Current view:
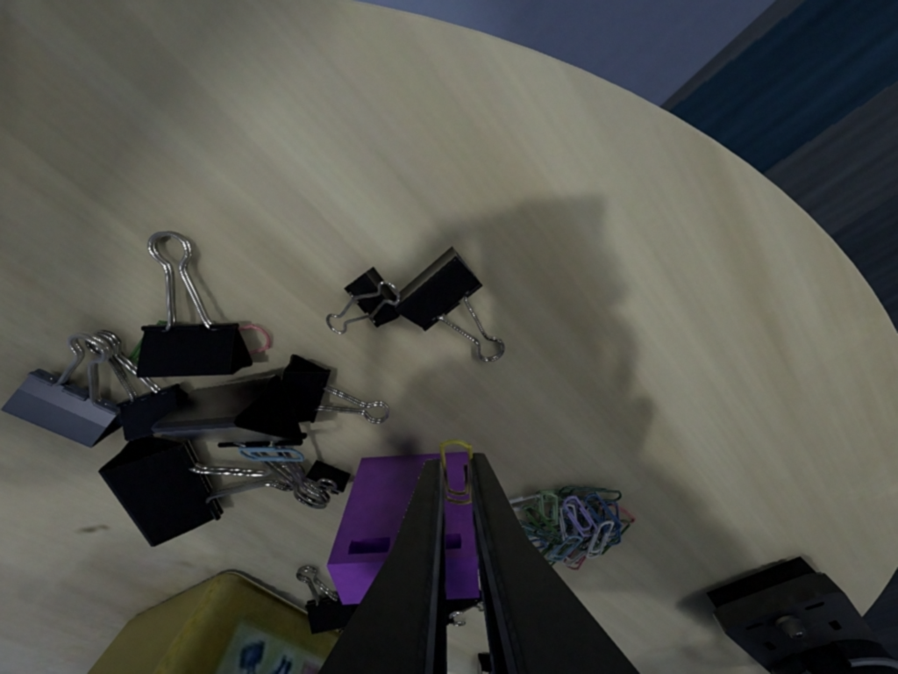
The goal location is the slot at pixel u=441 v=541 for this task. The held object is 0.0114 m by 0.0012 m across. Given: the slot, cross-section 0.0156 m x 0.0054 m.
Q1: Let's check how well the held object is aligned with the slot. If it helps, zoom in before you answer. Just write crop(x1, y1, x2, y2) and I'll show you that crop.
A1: crop(320, 420, 540, 640)
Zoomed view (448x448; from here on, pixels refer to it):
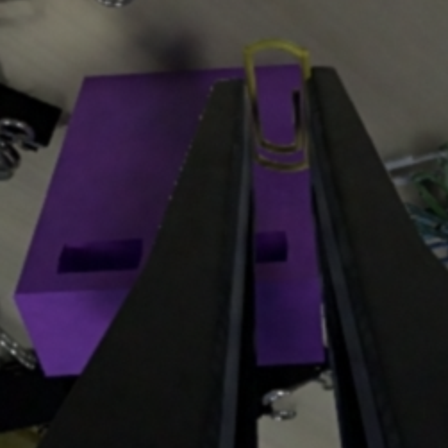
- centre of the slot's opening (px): [246, 247]
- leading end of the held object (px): [281, 168]
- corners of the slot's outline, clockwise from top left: [204, 235], [287, 230], [289, 261], [202, 266]
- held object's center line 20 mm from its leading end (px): [276, 114]
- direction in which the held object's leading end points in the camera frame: [0.06, 0.79, 0.62]
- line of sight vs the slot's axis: 31°
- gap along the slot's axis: 12.4 mm
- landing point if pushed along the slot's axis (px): [285, 211]
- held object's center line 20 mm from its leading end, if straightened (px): [275, 90]
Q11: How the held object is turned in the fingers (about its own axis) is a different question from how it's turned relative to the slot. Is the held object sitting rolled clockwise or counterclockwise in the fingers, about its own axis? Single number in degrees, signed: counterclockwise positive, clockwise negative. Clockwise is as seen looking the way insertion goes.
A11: -10
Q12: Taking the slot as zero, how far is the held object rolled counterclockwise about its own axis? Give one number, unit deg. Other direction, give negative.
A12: -9
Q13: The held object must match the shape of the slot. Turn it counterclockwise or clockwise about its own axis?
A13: counterclockwise
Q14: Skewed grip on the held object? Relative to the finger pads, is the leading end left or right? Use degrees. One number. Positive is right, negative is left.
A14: 1
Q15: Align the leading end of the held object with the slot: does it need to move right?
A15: no
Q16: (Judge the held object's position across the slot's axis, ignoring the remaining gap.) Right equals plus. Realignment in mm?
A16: -8.1 mm
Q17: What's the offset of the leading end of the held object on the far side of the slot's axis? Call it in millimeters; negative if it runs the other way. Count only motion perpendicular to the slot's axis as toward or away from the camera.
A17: 5.6
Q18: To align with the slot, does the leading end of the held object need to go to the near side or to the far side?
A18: near side
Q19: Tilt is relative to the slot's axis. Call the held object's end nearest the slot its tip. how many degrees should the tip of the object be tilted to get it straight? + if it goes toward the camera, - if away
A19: +13°
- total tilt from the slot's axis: 13°
